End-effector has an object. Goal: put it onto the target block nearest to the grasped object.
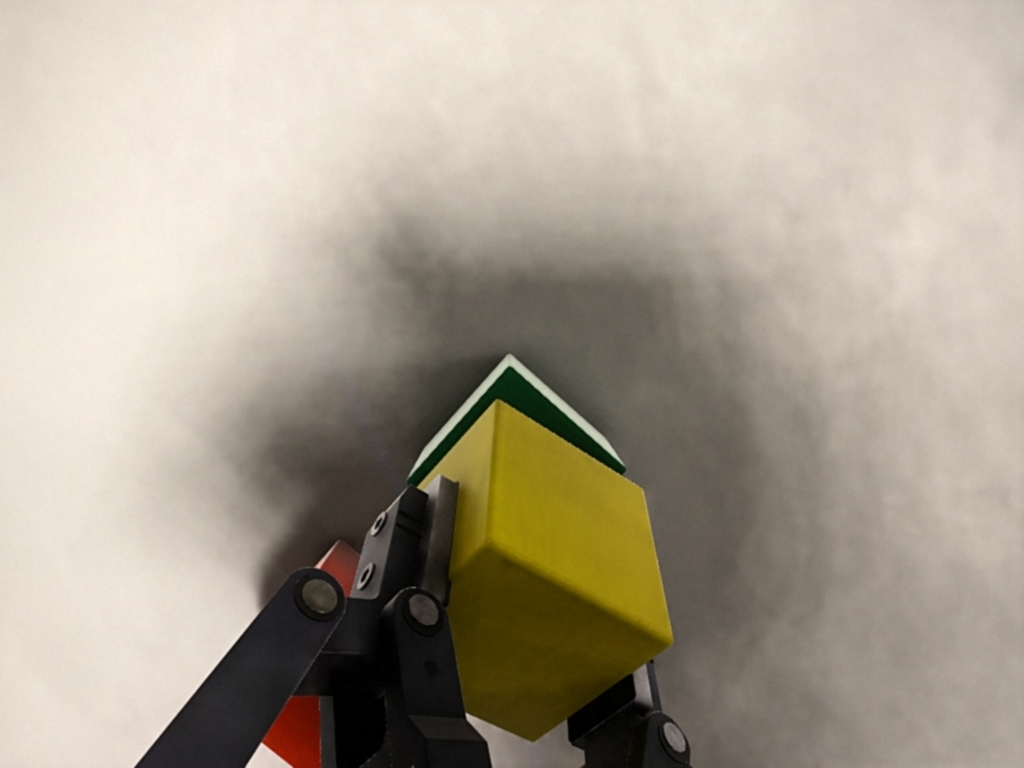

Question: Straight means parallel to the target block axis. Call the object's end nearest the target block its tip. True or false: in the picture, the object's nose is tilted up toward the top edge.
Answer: True

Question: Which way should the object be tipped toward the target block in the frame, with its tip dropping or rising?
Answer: dropping

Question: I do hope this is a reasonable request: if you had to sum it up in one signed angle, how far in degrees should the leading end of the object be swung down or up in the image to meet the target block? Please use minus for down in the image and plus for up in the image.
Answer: -26°

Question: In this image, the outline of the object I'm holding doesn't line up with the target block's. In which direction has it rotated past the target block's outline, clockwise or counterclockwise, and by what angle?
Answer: Counterclockwise, 5°.

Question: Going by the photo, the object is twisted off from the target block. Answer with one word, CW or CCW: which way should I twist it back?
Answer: CW
